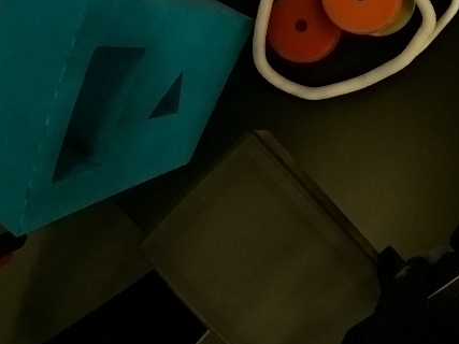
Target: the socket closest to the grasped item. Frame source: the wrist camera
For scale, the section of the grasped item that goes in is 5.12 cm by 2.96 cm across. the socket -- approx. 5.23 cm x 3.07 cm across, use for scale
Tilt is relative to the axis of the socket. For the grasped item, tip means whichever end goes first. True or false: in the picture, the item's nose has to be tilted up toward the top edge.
False
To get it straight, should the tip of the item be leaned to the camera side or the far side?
Lean it 9° to the far side.
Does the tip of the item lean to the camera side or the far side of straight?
It leans to the camera side, by 9°.
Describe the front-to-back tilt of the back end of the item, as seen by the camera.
Leaning away from the camera
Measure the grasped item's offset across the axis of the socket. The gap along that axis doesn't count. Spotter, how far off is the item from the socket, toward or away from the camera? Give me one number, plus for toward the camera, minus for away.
+7.3 mm
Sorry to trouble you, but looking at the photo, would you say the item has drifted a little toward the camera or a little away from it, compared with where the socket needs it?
toward
